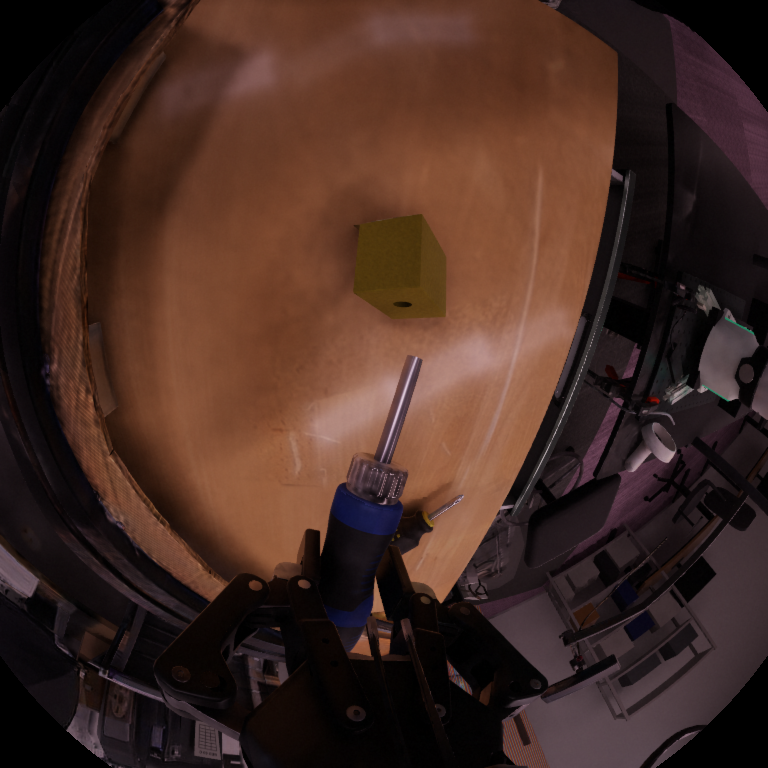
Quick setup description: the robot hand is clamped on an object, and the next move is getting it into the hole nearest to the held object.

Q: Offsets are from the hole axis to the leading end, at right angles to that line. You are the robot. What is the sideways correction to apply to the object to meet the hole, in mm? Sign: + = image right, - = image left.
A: -7.2 mm

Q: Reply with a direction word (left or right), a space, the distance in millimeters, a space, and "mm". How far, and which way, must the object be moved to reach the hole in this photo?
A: left 7.2 mm

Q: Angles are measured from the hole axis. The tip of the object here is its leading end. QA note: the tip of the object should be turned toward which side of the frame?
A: Left

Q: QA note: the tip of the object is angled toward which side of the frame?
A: Right

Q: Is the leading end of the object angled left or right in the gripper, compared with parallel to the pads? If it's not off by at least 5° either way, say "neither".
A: neither
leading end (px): [415, 357]
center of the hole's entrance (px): [402, 304]
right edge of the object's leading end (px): [422, 360]
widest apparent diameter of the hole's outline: 19 px
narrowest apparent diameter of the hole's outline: 6 px
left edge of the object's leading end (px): [407, 355]
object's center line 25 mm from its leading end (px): [399, 408]
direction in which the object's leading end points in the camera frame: [0.30, -0.95, 0.05]
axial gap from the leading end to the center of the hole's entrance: 25.5 mm
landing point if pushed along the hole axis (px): [417, 306]
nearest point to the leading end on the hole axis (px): [399, 356]
